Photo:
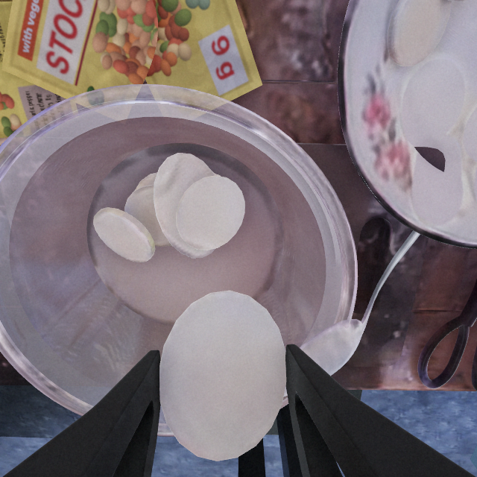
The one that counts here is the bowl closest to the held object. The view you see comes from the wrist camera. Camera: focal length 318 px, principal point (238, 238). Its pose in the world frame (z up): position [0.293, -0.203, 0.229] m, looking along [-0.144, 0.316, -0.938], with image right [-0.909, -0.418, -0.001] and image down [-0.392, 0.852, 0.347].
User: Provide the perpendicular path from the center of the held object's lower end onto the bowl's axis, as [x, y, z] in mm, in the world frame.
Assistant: [28.1, 9.4, 0.0]
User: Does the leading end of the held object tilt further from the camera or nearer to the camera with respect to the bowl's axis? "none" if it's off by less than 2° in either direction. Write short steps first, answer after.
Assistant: Leading end at (223, 369)
10 mm back along its center line: (225, 379)
If it were straight, that would be at (222, 393)
The difference has a component of 11.3 px nearer to the camera
At about 2.52 px/mm, that's 11.3 / 2.52 = 4.5 mm
Its back end leans asin(4.5 / 10) = 27° that way, so its leading end points further from the camera
Final answer: Further
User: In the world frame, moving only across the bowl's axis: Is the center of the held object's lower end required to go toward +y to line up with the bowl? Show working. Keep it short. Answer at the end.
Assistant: Move to the right ≈ -29.4 mm, along [-0.98, -0.18, 0.00]
Move further from the camera ≈ 4.1 mm, along [-0.18, 0.98, 0.00]
y: -29.4 × -0.18 + 4.1 × 0.98 = 9.3 mm
Final answer: Yes
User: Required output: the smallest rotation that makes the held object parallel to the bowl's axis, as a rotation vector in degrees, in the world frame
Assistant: [-26, -4, 0]
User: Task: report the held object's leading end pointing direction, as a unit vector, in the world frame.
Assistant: [-0.07, 0.44, -0.89]
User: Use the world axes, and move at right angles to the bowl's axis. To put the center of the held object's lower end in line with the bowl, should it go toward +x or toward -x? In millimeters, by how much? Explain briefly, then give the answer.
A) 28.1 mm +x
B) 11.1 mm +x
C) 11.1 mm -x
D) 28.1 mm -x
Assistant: Move to the right ≈ -29.4 mm, along [-0.98, -0.18, 0.00]
Move further from the camera ≈ 4.1 mm, along [-0.18, 0.98, 0.00]
x: -29.4 × -0.98 + 4.1 × -0.18 = 28.1 mm
Final answer: A
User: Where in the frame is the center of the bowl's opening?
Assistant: (163, 297)
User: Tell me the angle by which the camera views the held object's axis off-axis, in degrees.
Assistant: 17
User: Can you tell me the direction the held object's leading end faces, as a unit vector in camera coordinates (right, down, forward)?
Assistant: [-0.12, 0.09, 0.99]
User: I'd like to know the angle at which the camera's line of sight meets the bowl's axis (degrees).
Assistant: 33
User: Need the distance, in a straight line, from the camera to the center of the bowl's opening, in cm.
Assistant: 15.4 cm
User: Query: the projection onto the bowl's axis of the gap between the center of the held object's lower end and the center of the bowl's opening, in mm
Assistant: 41.9
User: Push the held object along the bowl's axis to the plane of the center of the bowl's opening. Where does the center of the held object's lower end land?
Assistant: (227, 303)
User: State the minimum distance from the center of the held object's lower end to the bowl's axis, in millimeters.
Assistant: 29.7
